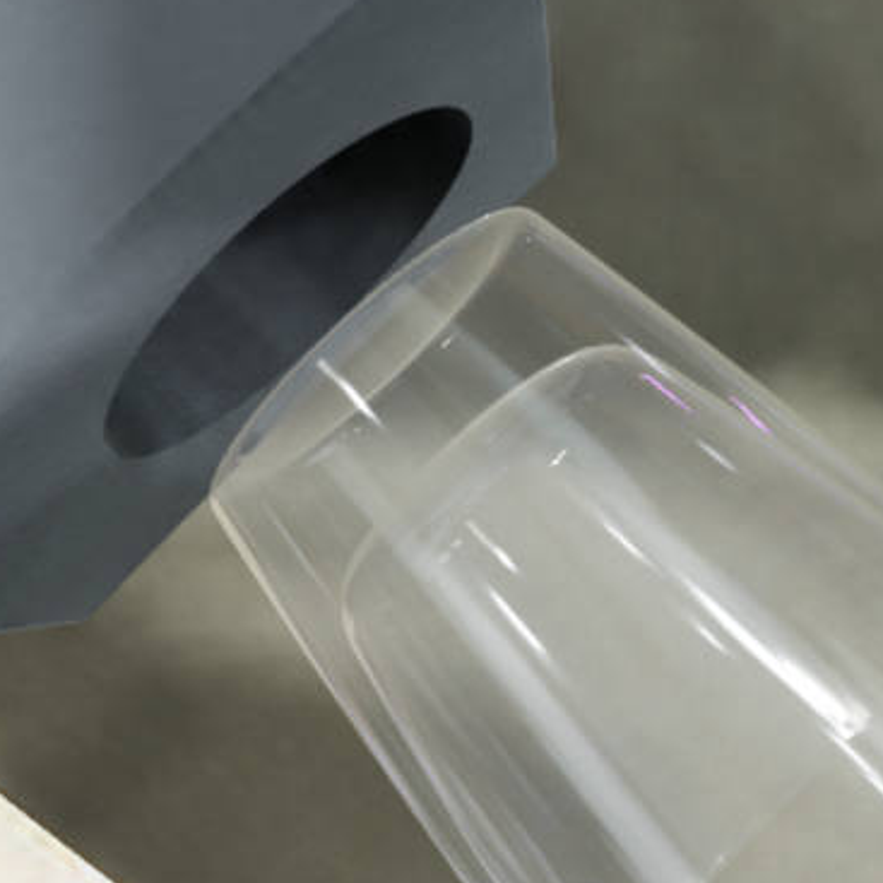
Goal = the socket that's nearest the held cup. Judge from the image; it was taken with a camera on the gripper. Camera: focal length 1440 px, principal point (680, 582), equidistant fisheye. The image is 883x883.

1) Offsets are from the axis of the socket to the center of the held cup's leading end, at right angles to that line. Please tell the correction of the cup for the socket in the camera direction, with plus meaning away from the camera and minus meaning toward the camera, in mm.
+4.2 mm
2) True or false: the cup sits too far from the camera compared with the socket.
False
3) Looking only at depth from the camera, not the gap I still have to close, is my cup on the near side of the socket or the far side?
It's on the near side.
